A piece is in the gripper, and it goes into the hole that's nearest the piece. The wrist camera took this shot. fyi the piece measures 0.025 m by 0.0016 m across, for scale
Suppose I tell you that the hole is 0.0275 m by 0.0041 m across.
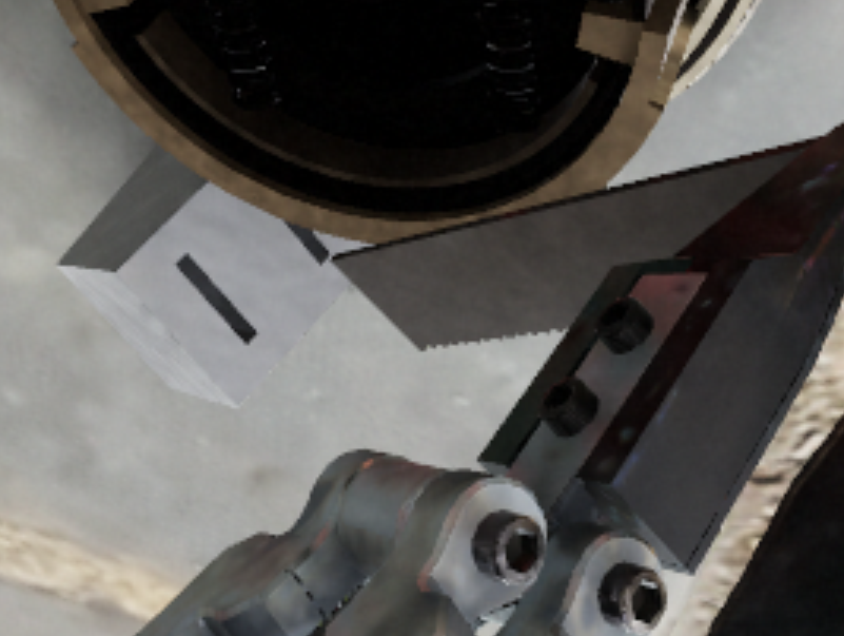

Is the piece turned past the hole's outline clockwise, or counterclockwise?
counterclockwise
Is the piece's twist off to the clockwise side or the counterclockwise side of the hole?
counterclockwise
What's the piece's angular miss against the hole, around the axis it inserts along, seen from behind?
4.0 degrees counterclockwise
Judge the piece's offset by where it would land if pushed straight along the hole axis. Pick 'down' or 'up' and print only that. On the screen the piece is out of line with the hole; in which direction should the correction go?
down
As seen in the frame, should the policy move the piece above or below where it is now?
Below
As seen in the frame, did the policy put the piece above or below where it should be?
Above
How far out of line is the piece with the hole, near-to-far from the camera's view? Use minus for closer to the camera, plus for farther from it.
-8.2 mm
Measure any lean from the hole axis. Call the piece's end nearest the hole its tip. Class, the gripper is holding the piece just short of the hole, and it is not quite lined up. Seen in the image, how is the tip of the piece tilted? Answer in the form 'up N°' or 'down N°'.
down 10.2°
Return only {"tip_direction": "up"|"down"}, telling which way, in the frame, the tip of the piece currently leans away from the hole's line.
{"tip_direction": "down"}
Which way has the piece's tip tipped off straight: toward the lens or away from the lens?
Toward the lens, by 3.5°.
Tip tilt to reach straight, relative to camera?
3.5° away from the camera.
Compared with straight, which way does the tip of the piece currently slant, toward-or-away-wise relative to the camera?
Toward the camera
